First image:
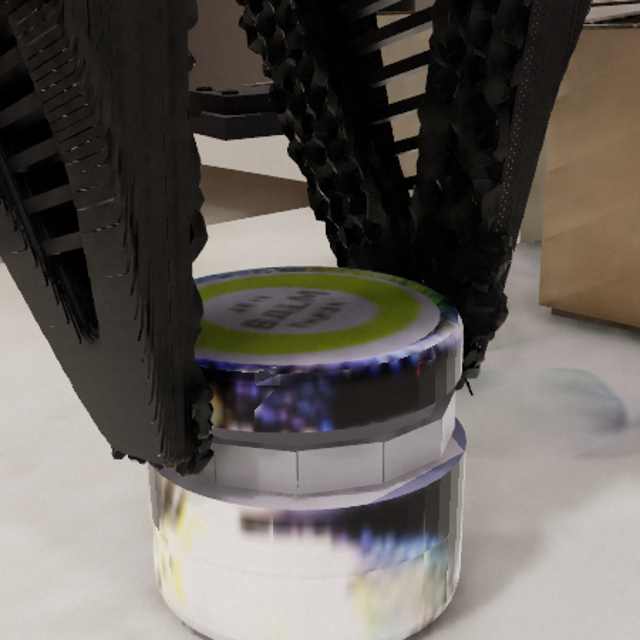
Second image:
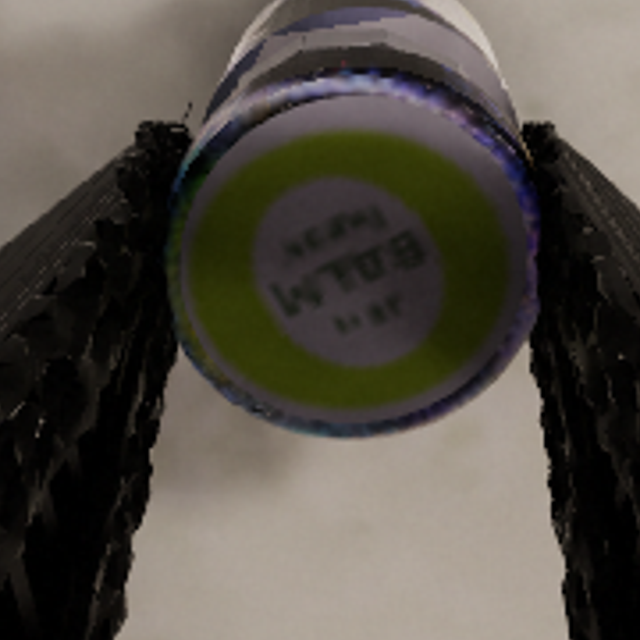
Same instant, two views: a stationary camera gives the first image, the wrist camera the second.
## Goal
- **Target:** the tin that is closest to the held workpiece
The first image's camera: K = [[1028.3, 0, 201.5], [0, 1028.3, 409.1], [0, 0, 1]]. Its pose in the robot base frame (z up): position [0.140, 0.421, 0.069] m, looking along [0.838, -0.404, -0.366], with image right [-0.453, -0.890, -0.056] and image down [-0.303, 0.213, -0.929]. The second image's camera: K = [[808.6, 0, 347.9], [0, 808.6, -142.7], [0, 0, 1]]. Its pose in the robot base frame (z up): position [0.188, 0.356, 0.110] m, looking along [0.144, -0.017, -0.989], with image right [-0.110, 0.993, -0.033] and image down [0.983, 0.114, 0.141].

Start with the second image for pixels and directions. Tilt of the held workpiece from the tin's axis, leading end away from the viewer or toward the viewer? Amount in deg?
Away, 1.1°
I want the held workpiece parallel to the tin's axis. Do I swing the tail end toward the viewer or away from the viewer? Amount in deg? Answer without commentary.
Away, 1.1°
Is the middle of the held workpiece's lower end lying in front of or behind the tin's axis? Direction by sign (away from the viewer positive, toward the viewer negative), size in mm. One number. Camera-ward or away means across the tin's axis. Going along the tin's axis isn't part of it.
2.5
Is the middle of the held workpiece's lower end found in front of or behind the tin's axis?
Behind
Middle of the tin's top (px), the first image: [302, 390]
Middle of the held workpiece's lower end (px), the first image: [290, 364]
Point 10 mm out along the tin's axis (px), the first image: [300, 309]
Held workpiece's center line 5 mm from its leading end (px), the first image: [289, 324]
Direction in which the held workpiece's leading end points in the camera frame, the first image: [0.05, 0.92, 0.38]
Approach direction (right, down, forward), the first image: [0.06, 0.93, 0.37]
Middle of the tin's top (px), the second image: [355, 193]
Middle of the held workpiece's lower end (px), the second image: [353, 226]
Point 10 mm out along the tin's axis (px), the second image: [353, 248]
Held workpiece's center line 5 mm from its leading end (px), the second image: [351, 254]
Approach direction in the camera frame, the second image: [0.03, -0.14, 0.99]
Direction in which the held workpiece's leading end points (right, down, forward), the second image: [0.03, -0.12, 0.99]
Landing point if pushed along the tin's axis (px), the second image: [353, 213]
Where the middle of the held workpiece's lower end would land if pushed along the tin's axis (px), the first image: [291, 384]
